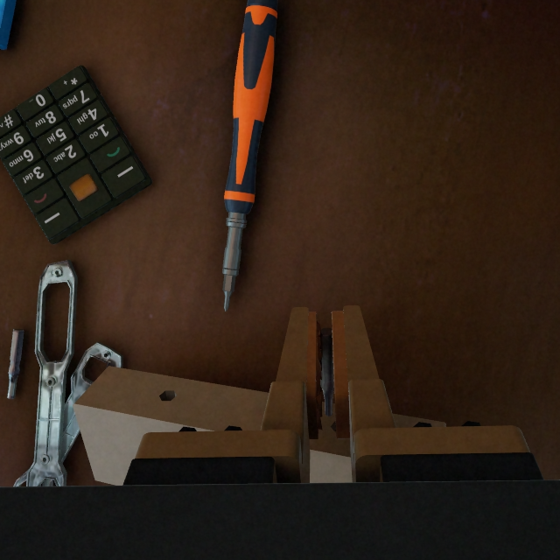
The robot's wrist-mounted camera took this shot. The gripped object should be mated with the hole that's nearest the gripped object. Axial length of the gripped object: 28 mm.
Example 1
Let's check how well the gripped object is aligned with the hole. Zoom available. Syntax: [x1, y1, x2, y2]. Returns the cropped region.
[250, 320, 420, 490]
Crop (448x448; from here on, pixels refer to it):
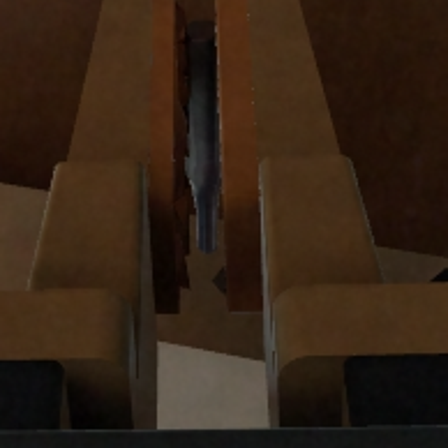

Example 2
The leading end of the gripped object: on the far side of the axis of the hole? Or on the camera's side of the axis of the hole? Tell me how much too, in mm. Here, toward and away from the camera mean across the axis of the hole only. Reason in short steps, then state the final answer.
Leading end at [208, 248], hole at [237, 280]
Gap along the axis ≈ 6.4 mm
Pushed straight in, it lands at [209, 293]
Its miss has a component of 12.3 px towards the camera
Scale that way ≈ 6.44 px/mm
Offset = 12.3 / 6.44 = 1.9 mm
Answer: 1.9 mm to the camera's side

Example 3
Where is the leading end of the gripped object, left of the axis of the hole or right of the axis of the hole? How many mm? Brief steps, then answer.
Leading end at [208, 248], hole at [237, 280]
Gap along the axis ≈ 6.4 mm
Pushed straight in, it lands at [209, 293]
Its miss has a component of 28.5 px left
Scale that way ≈ 9.2 px/mm
Offset = 28.5 / 9.2 = 3.1 mm
Answer: 3.1 mm left

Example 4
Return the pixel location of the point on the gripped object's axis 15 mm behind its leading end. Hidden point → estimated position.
[204, 135]

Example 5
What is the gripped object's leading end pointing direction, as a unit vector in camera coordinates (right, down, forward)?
[0.06, 0.88, 0.48]

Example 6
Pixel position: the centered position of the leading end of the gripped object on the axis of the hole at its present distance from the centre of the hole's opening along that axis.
[236, 236]

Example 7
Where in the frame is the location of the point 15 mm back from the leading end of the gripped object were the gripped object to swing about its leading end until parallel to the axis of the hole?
[203, 136]

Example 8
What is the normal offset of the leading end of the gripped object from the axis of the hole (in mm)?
3.6
